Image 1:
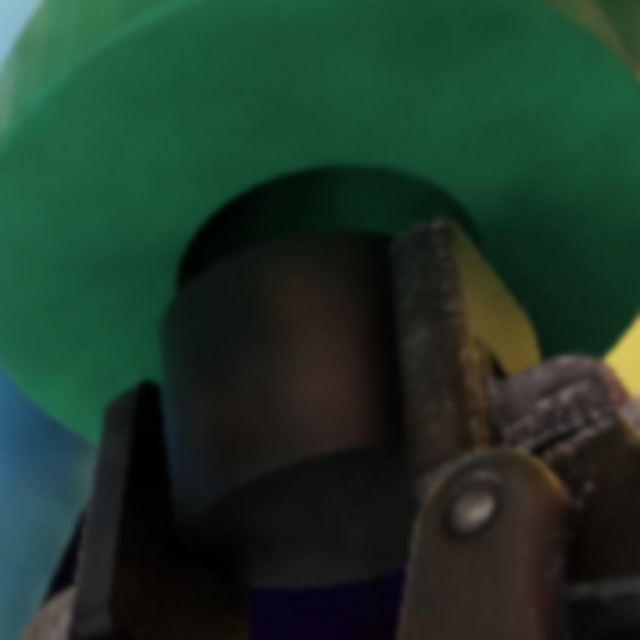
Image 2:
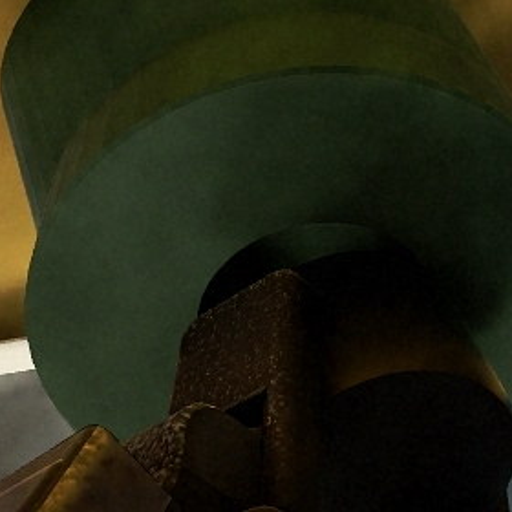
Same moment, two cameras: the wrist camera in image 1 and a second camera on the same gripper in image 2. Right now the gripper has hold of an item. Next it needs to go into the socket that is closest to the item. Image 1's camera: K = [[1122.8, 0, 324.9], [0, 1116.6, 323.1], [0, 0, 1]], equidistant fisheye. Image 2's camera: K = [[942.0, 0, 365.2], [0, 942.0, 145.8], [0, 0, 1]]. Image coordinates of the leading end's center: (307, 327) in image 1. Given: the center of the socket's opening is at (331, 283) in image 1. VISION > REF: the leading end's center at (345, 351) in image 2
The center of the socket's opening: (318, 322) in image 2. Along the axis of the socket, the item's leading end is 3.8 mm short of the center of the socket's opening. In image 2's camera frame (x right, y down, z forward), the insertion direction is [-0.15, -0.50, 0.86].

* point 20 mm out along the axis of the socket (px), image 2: (333, 415)

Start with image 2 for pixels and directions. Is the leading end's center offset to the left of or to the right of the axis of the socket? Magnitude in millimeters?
right, 3.3 mm
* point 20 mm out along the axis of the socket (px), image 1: (354, 411)
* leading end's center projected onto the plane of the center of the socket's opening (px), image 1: (304, 305)

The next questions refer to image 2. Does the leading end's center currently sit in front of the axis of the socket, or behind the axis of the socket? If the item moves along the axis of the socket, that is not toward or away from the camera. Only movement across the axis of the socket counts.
behind
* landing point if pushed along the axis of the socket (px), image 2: (342, 335)
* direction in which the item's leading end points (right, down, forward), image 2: [-0.26, -0.41, 0.87]

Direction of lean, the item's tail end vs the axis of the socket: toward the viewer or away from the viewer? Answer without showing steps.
toward

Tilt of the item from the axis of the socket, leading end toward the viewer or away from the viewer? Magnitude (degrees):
away, 4°

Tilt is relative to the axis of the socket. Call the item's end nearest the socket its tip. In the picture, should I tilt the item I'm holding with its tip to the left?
No

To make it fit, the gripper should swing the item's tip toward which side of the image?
Right
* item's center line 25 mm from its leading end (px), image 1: (348, 508)
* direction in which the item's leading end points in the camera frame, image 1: [-0.19, -0.81, 0.56]
